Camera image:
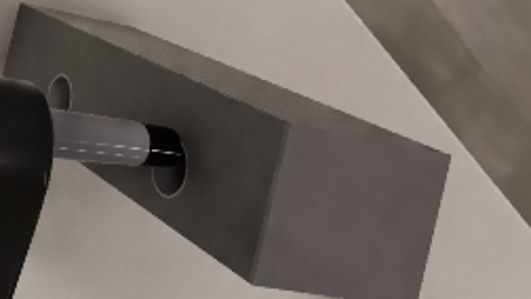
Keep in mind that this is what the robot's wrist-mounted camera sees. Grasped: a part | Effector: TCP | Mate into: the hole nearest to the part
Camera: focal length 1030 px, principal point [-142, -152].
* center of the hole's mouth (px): [169, 166]
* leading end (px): [170, 147]
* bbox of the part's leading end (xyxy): [158, 127, 183, 167]
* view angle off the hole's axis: 54.6°
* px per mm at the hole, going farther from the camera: 2.7
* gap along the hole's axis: 1.4 mm
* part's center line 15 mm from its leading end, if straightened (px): [114, 137]
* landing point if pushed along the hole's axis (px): [175, 148]
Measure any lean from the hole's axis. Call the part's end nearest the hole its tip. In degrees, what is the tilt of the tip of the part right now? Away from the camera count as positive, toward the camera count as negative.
+3.1°
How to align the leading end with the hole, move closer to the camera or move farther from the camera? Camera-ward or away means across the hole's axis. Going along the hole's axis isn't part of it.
farther
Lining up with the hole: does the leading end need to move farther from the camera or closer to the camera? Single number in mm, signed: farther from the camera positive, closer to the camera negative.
1.8
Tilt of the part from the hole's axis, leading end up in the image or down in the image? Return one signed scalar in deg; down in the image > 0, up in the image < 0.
-2.9
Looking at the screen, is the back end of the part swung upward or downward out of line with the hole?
downward
